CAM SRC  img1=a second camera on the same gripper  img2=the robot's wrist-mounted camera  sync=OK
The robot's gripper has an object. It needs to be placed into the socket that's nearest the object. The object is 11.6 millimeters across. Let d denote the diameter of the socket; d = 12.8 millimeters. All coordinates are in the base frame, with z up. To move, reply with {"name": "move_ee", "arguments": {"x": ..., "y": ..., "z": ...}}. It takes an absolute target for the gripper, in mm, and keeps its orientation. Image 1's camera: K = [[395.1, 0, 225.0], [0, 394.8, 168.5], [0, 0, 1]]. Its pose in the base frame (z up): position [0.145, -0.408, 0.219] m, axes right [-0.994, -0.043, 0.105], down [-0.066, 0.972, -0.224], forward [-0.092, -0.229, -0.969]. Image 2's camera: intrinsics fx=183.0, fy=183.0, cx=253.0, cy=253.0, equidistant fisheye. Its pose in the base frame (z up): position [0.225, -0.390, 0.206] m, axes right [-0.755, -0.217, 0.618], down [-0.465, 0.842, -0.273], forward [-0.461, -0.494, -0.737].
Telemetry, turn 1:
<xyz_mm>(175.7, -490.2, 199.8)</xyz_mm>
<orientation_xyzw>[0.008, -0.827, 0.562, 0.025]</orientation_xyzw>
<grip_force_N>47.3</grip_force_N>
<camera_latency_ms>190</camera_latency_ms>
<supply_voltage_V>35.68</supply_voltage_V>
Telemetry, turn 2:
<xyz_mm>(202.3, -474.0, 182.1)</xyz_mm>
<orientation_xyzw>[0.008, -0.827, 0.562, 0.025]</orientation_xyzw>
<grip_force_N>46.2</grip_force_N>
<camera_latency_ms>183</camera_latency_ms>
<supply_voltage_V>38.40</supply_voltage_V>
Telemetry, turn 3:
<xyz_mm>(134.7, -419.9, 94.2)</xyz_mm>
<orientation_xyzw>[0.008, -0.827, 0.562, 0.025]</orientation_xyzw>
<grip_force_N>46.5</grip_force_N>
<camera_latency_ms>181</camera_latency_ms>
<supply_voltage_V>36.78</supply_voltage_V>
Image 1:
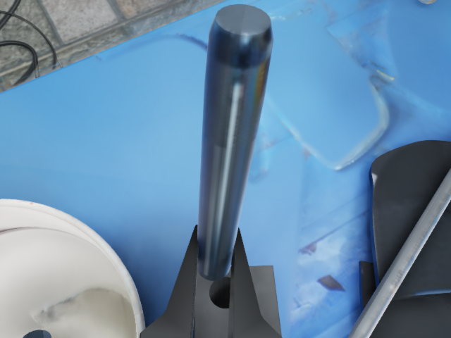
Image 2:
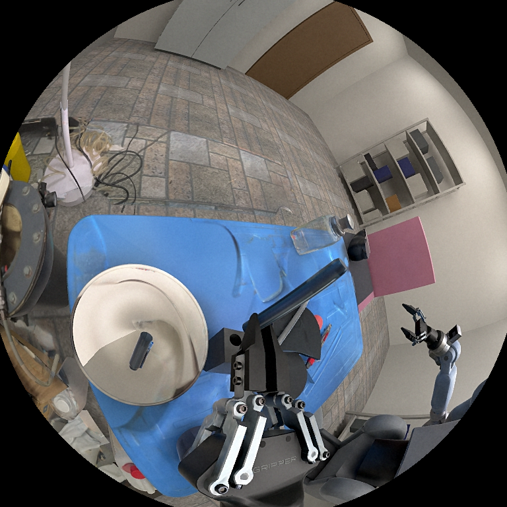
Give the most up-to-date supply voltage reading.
36.78 V
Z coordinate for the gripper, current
94.2
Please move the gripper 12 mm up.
{"name": "move_ee", "arguments": {"x": 134.7, "y": -419.9, "z": 106.2}}
